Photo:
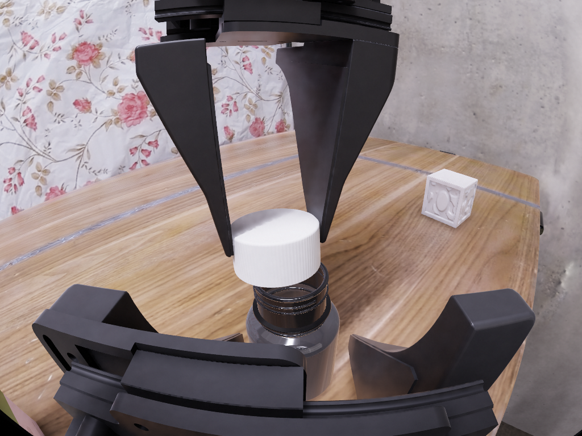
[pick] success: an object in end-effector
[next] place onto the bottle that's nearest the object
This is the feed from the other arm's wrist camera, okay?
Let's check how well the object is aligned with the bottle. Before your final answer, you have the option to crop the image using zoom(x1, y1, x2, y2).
zoom(190, 190, 350, 350)
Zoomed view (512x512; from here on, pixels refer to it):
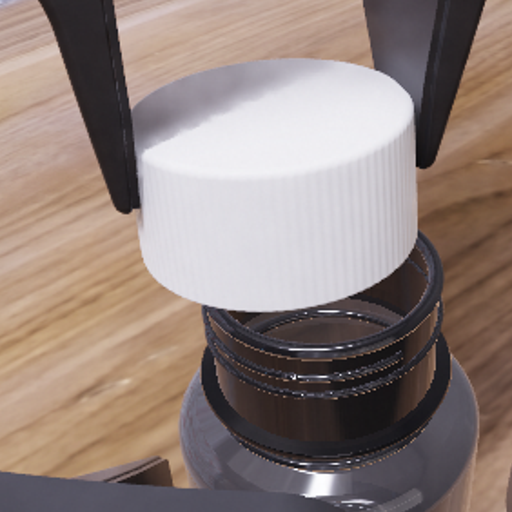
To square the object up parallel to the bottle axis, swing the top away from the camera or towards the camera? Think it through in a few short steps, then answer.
Lower end at (279, 232)
10 mm back along its center line: (272, 166)
If it were straight, that would be at (274, 170)
The difference has a component of 4.1 px away from the camera
At about 4.08 px/mm, that's 4.1 / 4.08 = 1.0 mm
Its top leans asin(1.0 / 10) = 6° that way, so its lower end points towards the camera
=> towards
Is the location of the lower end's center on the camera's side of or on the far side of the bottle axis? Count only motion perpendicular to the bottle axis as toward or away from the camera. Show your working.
Lower end at (279, 232), bottle at (321, 267)
Gap along the axis ≈ 4.0 mm
Pushed straight on, it lands at (280, 256)
Its miss has a component of 13.4 px away from the camera
Scale that way ≈ 4.49 px/mm
Offset = 13.4 / 4.49 = 3.0 mm
=> far side
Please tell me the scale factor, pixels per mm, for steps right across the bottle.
7.4
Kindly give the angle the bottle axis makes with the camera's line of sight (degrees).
52°
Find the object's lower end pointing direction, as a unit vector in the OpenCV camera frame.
[0.06, 0.93, 0.36]
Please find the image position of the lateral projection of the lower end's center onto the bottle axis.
(319, 243)
